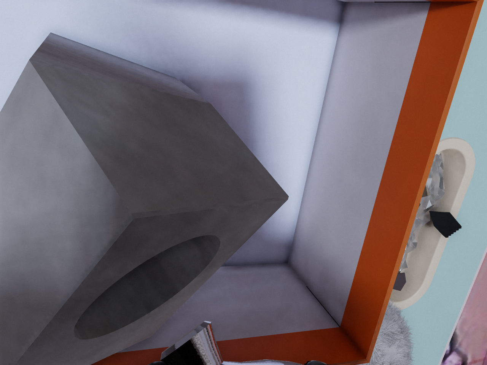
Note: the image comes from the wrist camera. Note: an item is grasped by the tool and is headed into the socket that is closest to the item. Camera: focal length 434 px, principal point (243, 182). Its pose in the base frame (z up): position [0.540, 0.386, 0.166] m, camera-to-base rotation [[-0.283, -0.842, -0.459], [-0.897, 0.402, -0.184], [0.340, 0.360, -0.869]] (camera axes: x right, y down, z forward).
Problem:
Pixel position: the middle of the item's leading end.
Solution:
(183, 336)
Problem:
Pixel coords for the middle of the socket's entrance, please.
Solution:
(153, 287)
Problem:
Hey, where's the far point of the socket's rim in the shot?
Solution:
(163, 303)
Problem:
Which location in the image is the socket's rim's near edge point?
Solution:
(138, 265)
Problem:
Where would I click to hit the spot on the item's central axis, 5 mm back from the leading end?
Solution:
(196, 356)
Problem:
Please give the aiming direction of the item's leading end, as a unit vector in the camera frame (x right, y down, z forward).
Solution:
[-0.58, -0.80, 0.18]
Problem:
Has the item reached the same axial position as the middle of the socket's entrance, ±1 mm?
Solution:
No
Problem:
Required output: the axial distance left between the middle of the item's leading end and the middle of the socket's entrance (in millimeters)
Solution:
12 mm
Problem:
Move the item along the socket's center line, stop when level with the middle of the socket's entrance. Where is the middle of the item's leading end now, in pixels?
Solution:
(153, 290)
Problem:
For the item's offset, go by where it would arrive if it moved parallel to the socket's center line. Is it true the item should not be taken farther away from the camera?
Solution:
Yes
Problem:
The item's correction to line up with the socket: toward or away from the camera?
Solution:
Toward
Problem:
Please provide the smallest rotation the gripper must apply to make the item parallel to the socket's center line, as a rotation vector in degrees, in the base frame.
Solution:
[-1, 10, 1]
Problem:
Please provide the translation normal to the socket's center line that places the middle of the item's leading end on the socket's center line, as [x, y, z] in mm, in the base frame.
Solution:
[1.6, -0.2, 1.3]
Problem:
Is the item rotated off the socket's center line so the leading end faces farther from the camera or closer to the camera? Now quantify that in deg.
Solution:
Closer, 9.8 degrees
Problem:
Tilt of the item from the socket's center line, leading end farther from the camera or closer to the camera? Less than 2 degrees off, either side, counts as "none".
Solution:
Closer
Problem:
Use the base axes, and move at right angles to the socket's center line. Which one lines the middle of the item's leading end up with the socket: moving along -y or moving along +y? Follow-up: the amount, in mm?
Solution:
0 mm
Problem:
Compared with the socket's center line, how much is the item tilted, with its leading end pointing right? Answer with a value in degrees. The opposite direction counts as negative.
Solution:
-0.3
